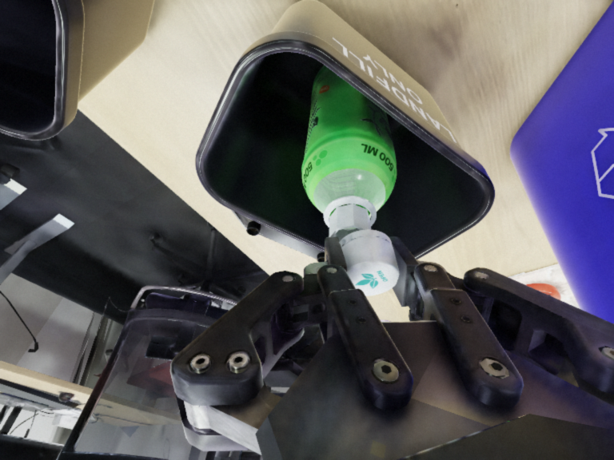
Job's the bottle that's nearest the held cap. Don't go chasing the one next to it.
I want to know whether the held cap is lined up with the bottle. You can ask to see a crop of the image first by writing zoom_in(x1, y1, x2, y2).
zoom_in(290, 170, 420, 300)
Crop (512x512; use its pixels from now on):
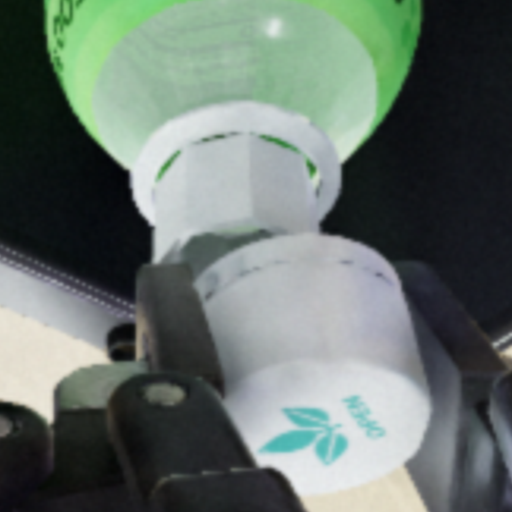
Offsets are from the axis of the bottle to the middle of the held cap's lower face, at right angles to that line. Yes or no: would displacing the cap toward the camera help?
No
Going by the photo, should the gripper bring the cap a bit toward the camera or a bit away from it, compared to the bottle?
A bit away from the camera, 3.3 mm.
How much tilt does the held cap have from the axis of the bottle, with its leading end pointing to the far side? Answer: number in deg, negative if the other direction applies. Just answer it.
1
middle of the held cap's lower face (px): (289, 308)
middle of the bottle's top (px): (238, 275)
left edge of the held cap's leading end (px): (180, 320)
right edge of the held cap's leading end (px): (400, 295)
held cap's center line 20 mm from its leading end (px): (313, 429)
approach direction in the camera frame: [0.07, -0.73, 0.67]
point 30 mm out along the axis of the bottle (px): (245, 453)
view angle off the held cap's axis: 50°
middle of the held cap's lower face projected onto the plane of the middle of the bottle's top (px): (285, 258)
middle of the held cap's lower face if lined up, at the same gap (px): (240, 324)
